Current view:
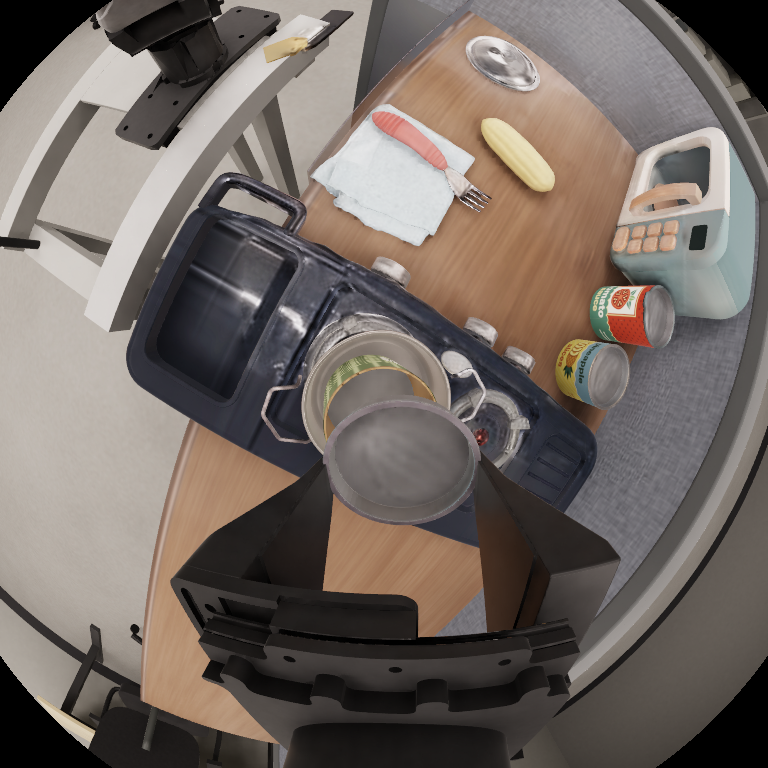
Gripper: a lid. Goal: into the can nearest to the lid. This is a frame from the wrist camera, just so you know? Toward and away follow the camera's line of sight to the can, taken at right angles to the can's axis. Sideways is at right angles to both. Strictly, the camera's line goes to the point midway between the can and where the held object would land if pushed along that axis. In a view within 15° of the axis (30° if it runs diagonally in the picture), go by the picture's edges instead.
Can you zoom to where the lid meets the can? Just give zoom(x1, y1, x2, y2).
zoom(280, 290, 550, 560)
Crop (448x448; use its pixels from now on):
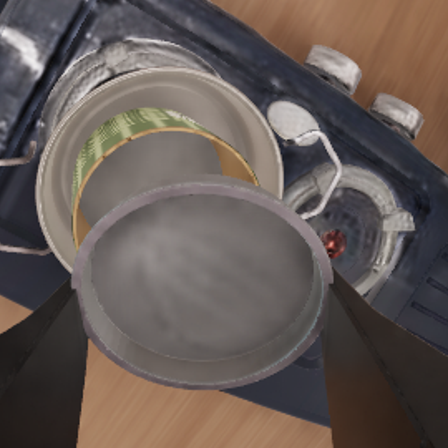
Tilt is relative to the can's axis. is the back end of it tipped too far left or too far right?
left
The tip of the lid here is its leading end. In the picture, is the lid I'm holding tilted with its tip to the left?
No
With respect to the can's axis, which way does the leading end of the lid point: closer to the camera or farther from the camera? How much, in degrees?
Closer, 5 deg
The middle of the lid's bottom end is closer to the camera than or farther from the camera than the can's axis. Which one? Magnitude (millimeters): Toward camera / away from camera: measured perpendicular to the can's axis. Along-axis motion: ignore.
Farther, 2.2 mm
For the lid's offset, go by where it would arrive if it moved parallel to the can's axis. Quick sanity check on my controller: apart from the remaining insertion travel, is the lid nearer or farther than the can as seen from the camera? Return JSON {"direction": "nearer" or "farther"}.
{"direction": "farther"}
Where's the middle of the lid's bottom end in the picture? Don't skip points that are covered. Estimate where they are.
[202, 276]
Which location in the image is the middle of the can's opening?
[170, 223]
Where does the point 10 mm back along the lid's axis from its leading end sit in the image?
[201, 300]
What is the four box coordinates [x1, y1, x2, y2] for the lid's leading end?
[88, 173, 316, 357]
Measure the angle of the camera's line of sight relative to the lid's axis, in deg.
36 deg
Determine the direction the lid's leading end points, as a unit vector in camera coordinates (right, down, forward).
[0.06, -0.39, 0.92]
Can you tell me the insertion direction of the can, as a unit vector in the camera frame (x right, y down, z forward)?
[-0.16, -0.21, 0.97]
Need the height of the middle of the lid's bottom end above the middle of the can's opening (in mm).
38.0 mm
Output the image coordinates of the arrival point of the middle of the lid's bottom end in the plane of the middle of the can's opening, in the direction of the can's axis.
[177, 227]
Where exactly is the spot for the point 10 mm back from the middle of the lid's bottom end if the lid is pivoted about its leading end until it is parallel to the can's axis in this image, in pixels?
[210, 293]
